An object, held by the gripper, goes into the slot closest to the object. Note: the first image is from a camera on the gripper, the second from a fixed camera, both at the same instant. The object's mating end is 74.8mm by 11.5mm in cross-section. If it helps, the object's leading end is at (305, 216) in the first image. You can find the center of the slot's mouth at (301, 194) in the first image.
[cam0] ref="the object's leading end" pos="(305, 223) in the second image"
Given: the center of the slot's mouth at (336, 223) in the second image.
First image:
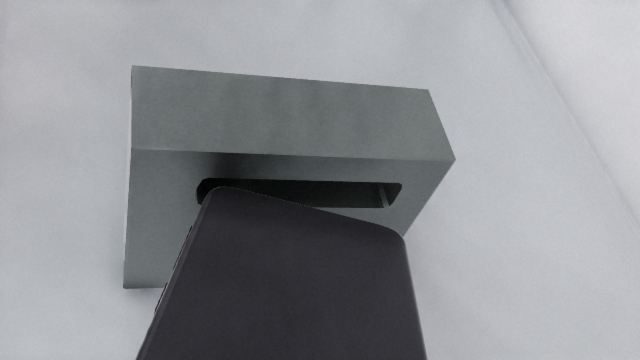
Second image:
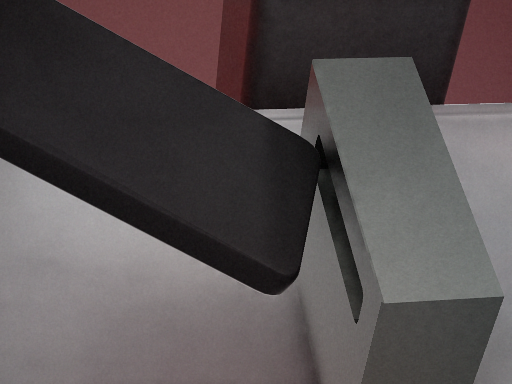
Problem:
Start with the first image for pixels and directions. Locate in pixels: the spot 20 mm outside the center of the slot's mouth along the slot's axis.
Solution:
(310, 238)
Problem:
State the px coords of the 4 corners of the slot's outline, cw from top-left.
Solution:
(198, 177), (405, 183), (389, 208), (193, 205)
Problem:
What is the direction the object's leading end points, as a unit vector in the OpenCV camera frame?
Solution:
[0.02, -0.43, 0.90]
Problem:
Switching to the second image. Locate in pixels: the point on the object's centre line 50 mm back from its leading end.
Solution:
(181, 156)
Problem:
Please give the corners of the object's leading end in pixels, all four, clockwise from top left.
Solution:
(324, 155), (301, 279), (285, 297), (310, 173)
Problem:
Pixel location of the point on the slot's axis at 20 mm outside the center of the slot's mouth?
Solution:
(280, 226)
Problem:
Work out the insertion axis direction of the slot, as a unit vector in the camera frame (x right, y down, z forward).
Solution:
[0.98, -0.04, 0.17]
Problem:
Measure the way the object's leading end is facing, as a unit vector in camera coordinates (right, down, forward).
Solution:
[0.86, 0.46, 0.22]
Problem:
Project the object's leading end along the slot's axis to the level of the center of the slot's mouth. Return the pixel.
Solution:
(336, 221)
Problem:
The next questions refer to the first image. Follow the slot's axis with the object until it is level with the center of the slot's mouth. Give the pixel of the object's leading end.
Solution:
(301, 193)
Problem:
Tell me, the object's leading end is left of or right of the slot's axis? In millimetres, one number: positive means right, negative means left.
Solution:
0
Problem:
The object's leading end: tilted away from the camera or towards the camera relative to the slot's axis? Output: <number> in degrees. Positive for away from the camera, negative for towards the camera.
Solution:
29
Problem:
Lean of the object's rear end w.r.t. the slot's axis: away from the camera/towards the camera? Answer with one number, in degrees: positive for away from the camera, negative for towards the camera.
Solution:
-29
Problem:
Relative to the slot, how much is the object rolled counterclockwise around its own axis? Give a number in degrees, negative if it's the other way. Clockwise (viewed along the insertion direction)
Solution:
-2
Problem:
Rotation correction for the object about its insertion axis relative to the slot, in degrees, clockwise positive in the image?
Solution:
-2
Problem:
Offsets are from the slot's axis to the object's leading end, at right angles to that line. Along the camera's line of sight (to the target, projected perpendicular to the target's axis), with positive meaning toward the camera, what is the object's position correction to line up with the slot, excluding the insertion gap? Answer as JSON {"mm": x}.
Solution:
{"mm": -1}
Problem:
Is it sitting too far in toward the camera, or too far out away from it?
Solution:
Too far in toward the camera
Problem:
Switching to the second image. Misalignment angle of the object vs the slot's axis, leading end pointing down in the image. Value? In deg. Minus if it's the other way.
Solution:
30
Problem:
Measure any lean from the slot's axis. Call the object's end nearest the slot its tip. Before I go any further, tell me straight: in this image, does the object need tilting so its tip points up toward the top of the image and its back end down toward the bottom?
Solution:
Yes
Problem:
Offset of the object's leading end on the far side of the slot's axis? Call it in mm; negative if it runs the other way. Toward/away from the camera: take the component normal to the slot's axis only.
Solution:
0
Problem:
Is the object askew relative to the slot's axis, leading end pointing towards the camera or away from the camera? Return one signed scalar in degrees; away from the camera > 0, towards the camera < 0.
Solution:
6
